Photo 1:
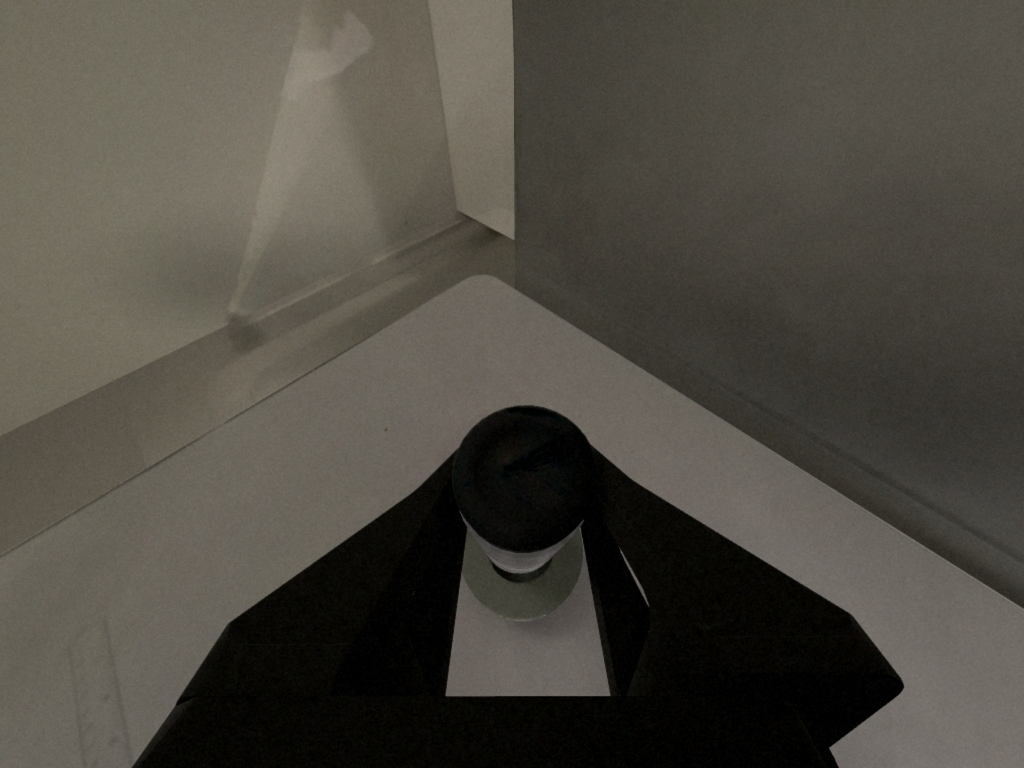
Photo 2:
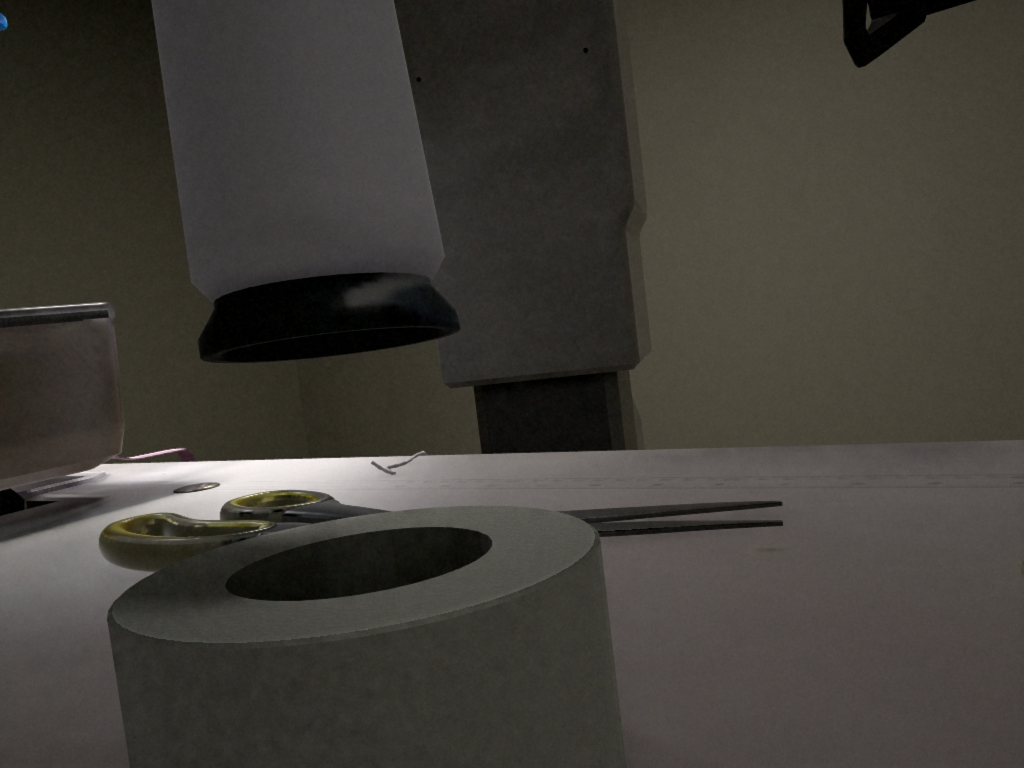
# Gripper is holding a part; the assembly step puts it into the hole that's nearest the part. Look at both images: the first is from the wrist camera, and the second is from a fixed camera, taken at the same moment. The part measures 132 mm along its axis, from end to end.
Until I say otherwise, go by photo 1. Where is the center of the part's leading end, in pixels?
[519, 531]

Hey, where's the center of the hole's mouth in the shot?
[520, 544]

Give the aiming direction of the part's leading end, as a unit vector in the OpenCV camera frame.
[0.05, 0.49, 0.87]

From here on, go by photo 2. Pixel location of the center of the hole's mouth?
[361, 559]

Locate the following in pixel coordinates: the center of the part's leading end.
[333, 345]

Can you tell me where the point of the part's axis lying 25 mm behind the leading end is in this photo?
[315, 200]

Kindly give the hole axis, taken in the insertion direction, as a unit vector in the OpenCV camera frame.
[0.12, 0.99, 0.08]

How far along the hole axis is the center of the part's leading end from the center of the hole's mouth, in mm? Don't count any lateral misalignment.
37.2 mm

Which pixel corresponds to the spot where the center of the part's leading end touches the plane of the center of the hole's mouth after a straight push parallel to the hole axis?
[362, 559]

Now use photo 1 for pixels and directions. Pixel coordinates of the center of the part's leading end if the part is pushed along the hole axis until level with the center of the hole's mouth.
[520, 545]

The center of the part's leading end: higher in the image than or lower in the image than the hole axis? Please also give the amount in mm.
0.4 mm lower

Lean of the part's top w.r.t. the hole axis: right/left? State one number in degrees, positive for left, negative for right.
1

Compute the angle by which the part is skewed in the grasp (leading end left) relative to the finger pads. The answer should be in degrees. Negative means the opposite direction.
-1

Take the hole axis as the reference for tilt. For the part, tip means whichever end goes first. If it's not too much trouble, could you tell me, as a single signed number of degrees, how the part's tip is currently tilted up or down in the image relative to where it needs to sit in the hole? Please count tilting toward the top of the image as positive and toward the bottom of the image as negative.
+6°

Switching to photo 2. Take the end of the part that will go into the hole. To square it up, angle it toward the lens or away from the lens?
Away from the lens

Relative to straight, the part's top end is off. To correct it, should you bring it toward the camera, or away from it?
toward
